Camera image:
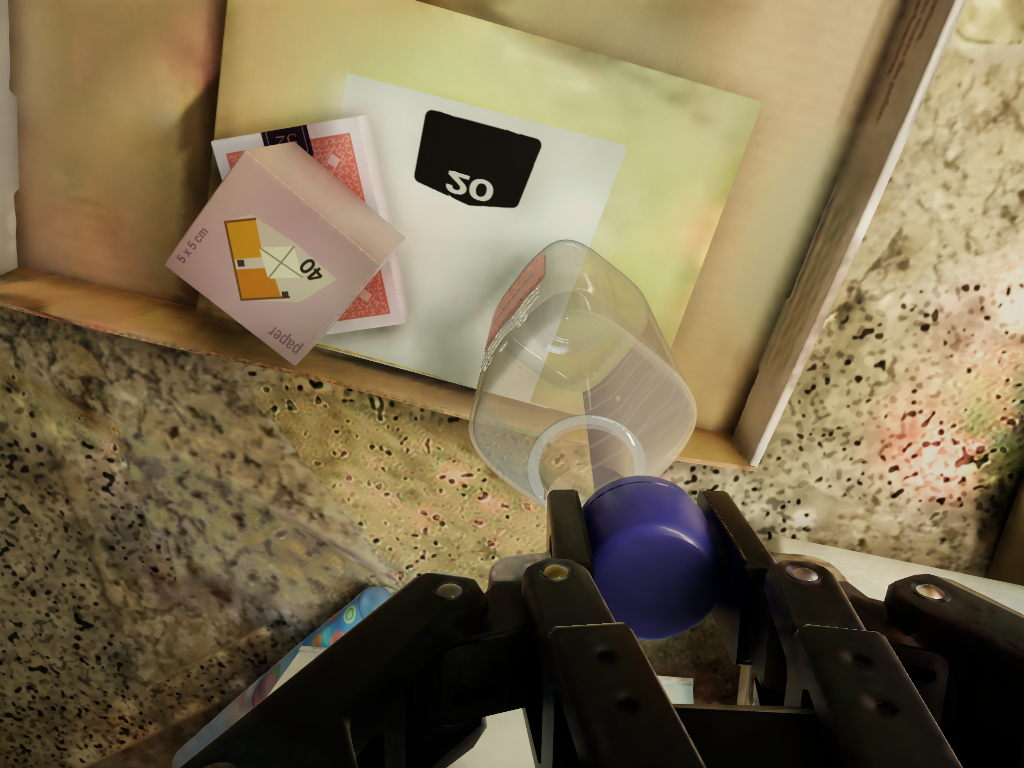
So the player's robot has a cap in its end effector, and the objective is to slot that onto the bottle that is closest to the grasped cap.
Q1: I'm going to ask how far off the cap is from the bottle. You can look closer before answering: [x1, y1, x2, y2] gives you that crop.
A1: [480, 380, 810, 710]
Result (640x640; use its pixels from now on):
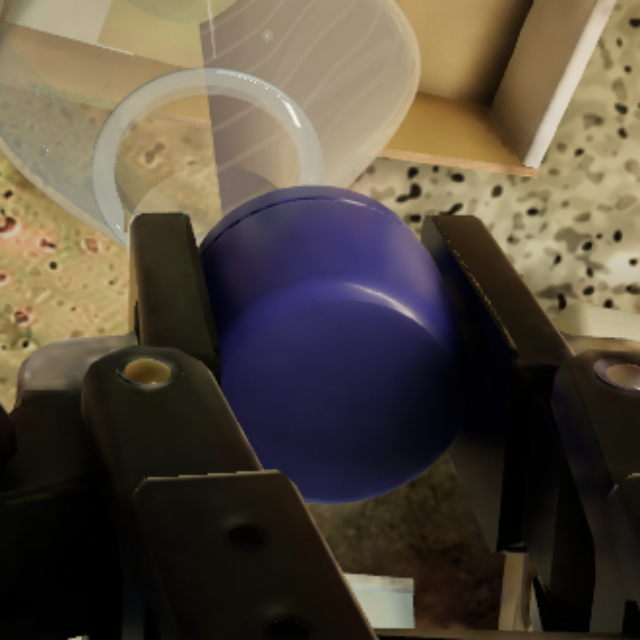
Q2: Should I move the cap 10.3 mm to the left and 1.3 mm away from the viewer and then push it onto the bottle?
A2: Yes. It's already straight, so go ahead.
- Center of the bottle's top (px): (214, 243)
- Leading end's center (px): (305, 289)
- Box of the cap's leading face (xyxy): [184, 180, 428, 391]
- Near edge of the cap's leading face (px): (289, 182)
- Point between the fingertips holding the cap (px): (301, 285)
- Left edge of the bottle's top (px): (126, 255)
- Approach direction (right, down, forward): [0.04, -0.38, 0.93]
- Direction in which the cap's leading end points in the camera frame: [0.02, -0.35, 0.94]
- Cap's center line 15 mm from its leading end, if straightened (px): (322, 366)
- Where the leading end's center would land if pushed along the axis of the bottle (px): (291, 223)
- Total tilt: 2°
